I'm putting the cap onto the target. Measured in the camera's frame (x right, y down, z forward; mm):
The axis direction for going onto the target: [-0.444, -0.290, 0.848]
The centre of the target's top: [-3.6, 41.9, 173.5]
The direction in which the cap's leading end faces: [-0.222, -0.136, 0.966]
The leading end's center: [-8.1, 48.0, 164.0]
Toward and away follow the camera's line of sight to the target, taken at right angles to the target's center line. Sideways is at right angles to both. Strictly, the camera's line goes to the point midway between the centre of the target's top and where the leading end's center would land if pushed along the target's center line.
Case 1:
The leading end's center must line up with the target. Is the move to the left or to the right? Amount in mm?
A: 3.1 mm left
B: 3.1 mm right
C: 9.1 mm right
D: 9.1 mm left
C
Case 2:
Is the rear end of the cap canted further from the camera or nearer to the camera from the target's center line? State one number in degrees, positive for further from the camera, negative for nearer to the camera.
-16
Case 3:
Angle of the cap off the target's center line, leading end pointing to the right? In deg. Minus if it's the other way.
6
